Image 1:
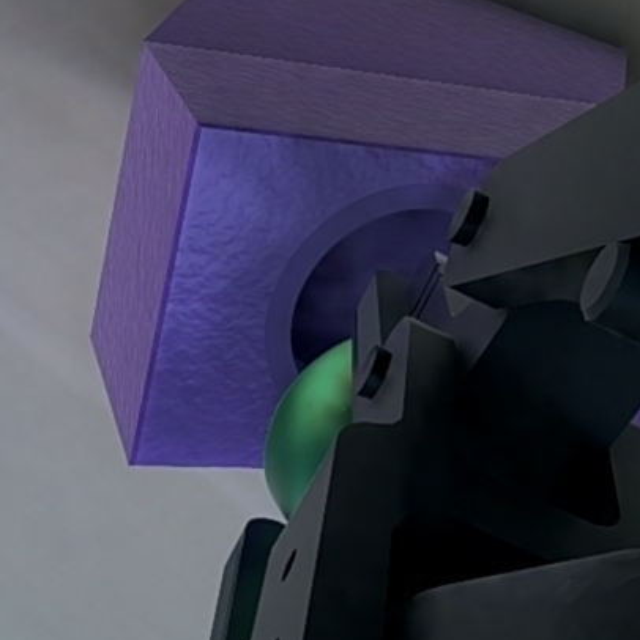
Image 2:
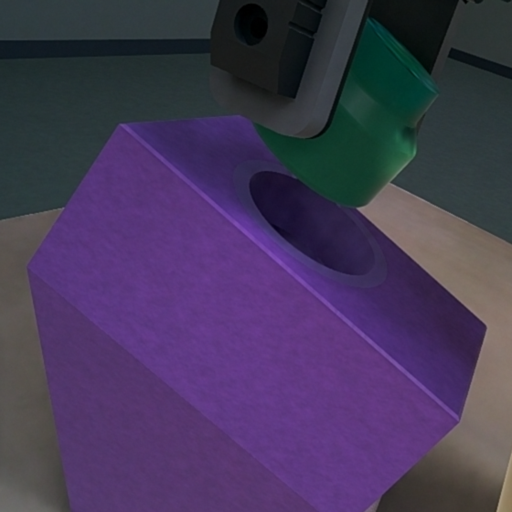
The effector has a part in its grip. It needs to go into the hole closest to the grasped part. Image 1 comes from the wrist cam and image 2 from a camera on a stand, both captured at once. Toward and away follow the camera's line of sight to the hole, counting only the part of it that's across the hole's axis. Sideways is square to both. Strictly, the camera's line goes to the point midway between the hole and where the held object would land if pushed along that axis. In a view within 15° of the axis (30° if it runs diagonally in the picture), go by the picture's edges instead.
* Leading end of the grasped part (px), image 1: (372,430)
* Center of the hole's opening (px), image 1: (406,319)
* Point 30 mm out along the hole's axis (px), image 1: (492,430)
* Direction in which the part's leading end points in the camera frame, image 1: [-0.39, -0.37, 0.84]
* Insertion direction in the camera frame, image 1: [-0.31, -0.36, 0.88]
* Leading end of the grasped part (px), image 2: (311,153)
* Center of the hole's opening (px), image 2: (315,222)
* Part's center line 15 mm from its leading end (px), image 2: (359,102)
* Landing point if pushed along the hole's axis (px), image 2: (270,205)
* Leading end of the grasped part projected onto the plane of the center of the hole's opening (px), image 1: (338,375)
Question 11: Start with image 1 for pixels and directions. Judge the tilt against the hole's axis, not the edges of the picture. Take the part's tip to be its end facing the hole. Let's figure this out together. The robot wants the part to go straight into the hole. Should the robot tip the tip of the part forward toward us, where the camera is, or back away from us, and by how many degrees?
Back away from us, 4 degrees.
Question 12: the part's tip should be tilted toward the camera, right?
no
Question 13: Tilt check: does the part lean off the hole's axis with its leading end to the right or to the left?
Left
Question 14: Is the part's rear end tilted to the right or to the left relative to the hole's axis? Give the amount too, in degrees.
3° right
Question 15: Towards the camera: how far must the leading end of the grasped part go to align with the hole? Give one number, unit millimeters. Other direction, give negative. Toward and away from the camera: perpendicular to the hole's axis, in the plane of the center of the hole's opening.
1.1
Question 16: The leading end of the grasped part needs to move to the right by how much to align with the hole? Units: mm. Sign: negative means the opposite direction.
12.5
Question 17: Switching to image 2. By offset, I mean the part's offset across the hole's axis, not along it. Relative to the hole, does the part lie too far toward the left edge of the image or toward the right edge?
It lies too far toward the left edge.
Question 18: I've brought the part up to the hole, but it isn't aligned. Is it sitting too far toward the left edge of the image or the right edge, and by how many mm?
The left edge, 9.9 mm
